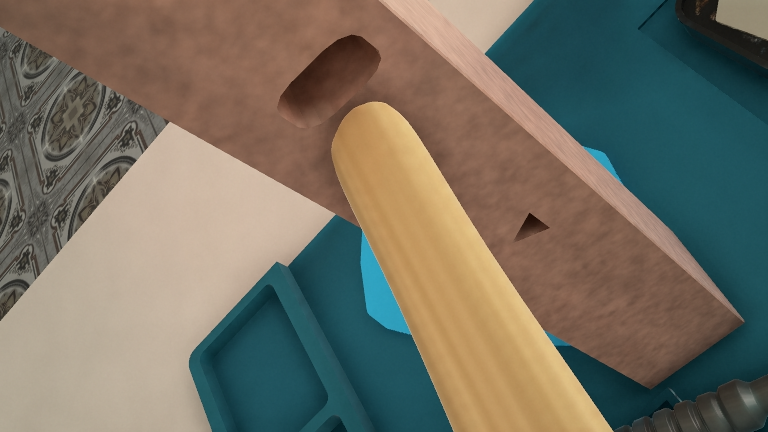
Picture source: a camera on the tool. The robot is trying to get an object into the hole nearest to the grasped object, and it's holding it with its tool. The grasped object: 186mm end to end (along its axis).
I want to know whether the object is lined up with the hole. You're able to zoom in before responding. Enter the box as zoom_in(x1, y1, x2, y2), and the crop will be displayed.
zoom_in(180, 0, 520, 340)
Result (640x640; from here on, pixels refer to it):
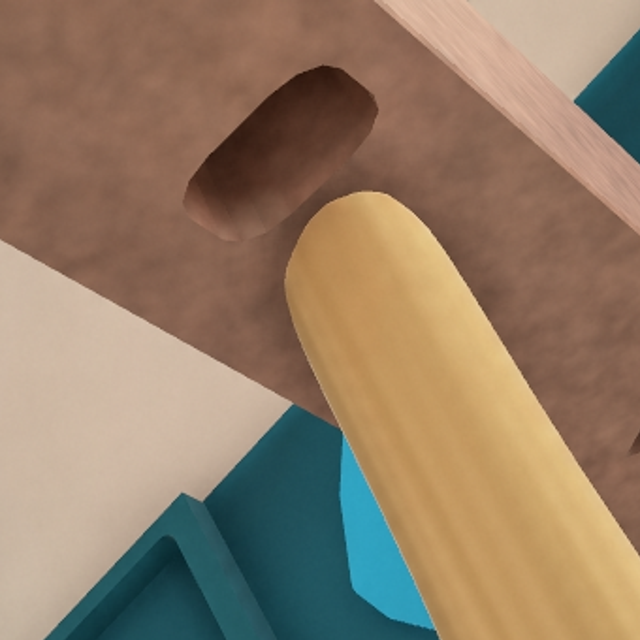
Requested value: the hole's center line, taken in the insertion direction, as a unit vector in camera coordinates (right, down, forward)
[-0.34, -0.69, 0.64]
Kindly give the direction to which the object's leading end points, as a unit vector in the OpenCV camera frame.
[-0.35, -0.68, 0.65]
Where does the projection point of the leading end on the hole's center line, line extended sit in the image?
(301, 196)
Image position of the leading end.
(329, 220)
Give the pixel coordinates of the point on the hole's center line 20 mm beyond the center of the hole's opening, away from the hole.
(393, 374)
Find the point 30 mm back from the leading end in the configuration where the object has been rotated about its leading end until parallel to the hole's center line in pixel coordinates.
(525, 590)
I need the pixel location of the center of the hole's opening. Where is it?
(280, 156)
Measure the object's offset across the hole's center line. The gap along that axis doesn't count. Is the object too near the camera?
No
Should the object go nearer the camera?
Yes
